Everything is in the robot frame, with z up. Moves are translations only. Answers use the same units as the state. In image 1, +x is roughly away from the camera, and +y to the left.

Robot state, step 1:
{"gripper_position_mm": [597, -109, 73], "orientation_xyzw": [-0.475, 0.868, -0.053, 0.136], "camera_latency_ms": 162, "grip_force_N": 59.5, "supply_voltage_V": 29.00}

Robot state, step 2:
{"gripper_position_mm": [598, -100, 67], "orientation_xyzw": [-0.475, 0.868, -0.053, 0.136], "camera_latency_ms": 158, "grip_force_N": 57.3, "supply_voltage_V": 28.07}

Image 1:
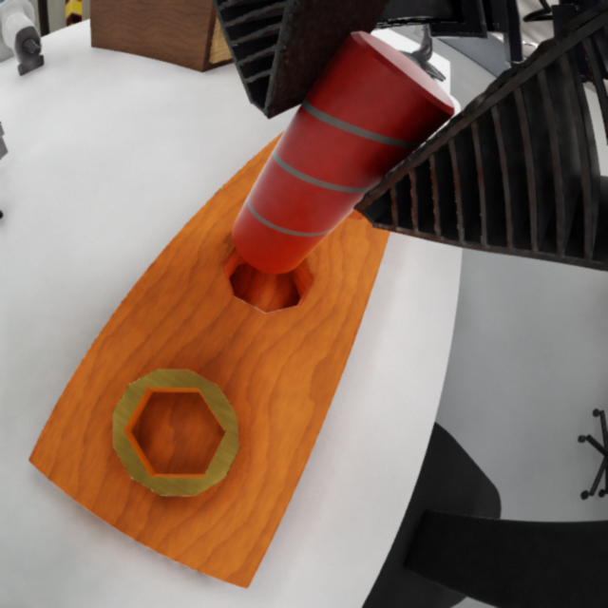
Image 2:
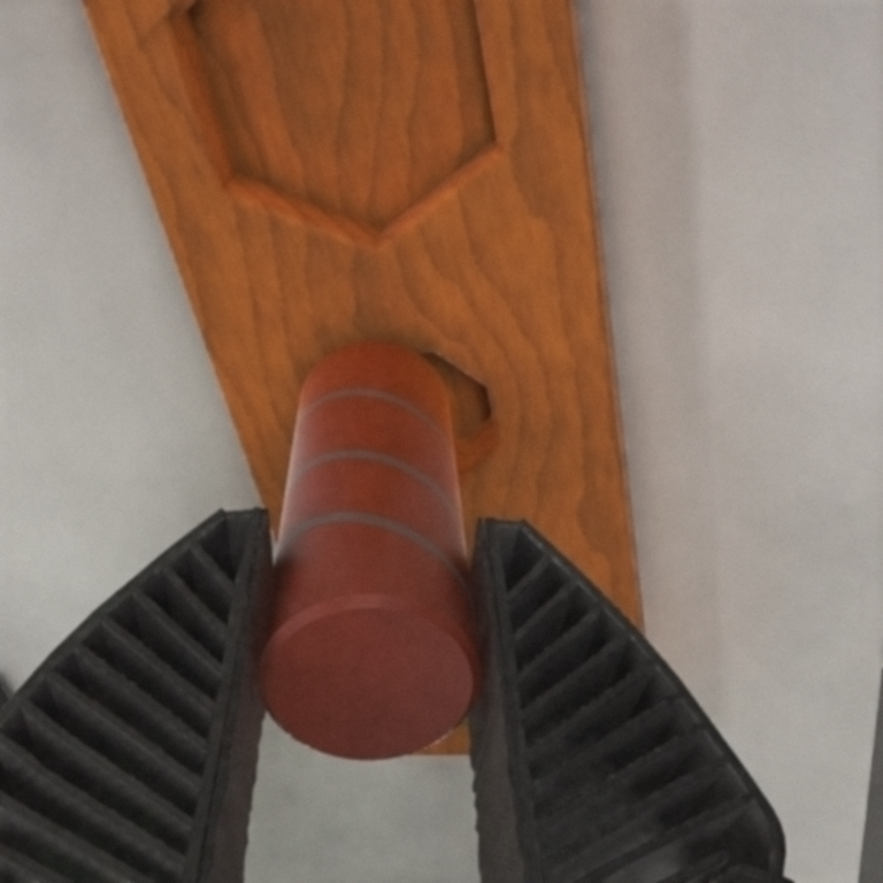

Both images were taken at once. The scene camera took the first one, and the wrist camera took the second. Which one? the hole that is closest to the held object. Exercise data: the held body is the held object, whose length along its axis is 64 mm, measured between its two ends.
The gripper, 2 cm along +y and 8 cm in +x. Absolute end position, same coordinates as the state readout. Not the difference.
[678, -80, 67]
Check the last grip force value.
57.3 N
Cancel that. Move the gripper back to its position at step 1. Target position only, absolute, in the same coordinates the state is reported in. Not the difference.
[597, -109, 73]
